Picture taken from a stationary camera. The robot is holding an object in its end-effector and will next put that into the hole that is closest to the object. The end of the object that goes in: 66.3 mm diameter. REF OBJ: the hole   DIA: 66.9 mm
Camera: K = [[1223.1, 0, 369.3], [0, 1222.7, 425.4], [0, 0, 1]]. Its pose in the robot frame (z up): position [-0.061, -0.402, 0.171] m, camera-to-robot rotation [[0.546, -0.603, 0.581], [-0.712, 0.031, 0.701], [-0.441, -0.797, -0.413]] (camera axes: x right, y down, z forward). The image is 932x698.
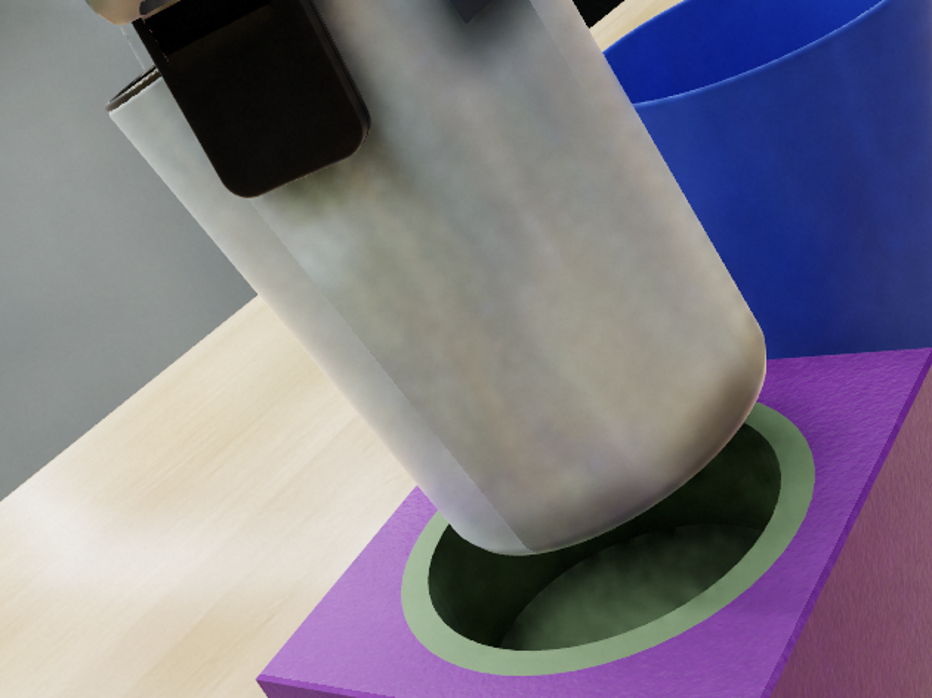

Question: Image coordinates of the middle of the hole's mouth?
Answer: [595, 519]
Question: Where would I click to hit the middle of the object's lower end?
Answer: [608, 436]
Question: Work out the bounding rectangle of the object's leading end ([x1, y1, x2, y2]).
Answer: [464, 326, 770, 560]
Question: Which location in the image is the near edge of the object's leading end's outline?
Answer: [648, 517]
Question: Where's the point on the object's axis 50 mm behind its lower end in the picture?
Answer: [455, 218]
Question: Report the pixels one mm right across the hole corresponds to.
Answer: 5.5
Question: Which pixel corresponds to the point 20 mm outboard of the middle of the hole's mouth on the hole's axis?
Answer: [553, 431]
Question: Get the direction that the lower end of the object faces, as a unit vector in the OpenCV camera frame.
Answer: [0.58, 0.74, 0.34]
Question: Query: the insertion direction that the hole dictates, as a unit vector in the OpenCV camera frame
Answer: [0.44, 0.80, 0.41]
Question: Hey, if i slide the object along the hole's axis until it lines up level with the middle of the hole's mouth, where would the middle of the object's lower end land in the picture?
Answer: [628, 482]
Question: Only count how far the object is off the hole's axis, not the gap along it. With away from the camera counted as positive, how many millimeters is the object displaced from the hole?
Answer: 6.8 mm
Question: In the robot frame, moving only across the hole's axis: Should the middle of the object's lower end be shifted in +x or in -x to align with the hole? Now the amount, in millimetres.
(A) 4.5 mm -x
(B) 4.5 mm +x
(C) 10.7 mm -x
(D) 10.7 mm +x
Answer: C
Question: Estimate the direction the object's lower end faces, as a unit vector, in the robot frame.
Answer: [0.07, -0.15, -0.99]
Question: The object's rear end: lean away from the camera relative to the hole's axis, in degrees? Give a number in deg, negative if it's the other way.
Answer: 3
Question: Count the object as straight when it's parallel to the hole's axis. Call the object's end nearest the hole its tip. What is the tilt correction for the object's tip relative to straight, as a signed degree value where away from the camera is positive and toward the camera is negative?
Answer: +3°
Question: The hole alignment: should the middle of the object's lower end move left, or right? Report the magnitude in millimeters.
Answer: left, 8.4 mm
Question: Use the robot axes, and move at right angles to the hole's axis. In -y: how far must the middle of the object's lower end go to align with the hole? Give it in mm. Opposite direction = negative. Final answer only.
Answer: -1.9
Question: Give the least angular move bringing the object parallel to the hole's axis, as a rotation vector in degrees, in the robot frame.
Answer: [9, 4, 0]
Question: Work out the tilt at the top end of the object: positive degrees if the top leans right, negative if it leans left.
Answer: -9°
